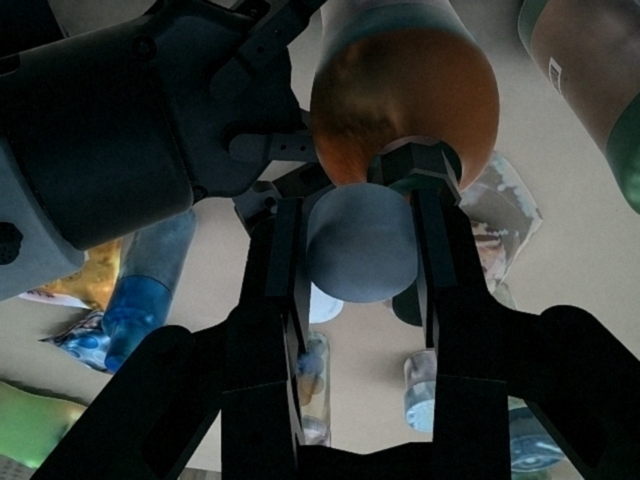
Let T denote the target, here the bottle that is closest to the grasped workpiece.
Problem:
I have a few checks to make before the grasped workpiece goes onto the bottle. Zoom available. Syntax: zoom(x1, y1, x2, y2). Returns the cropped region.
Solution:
zoom(220, 50, 500, 330)
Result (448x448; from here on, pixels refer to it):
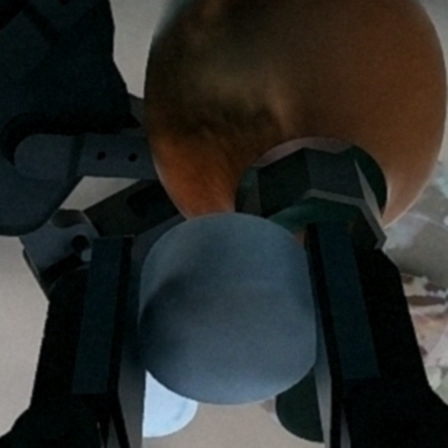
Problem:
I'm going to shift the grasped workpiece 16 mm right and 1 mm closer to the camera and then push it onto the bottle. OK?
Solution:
Not yet. Tilt the grasped workpiece's tail end 3° closer to the camera, pivoting on its leading end. Then make that move, and slide it straight on.
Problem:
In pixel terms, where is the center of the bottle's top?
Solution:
(315, 247)
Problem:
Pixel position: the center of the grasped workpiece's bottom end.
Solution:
(226, 277)
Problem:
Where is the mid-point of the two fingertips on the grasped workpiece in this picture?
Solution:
(223, 293)
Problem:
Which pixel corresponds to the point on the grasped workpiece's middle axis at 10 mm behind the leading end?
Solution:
(227, 317)
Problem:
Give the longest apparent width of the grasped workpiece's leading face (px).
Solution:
171
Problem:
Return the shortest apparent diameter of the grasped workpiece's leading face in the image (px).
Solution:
126
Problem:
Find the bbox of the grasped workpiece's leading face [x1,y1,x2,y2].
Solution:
[141, 209, 311, 336]
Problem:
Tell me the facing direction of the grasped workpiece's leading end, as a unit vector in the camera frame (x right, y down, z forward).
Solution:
[0.03, -0.69, 0.72]
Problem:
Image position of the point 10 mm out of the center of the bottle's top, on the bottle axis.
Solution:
(322, 283)
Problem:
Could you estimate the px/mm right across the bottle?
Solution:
5.8
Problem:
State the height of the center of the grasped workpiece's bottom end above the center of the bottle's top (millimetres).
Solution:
4
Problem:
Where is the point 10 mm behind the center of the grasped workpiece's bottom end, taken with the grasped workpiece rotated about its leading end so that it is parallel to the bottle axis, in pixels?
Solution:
(228, 314)
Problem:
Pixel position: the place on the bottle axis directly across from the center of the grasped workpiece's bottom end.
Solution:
(318, 259)
